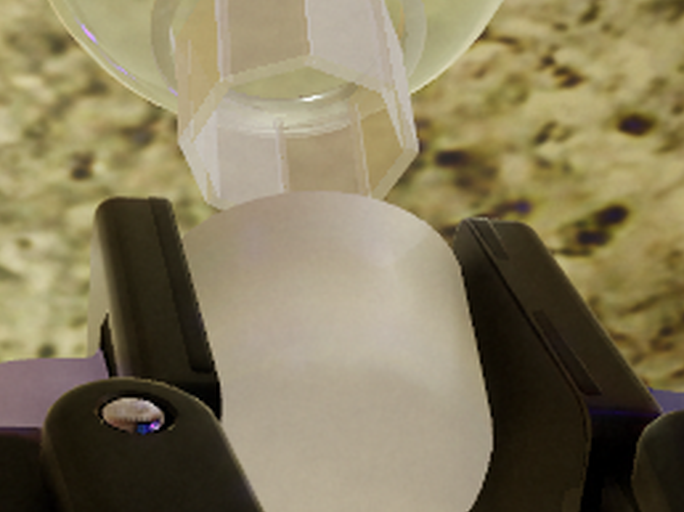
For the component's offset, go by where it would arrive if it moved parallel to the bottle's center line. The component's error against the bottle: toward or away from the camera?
Away
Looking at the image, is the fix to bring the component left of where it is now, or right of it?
The fix is to bring it right.
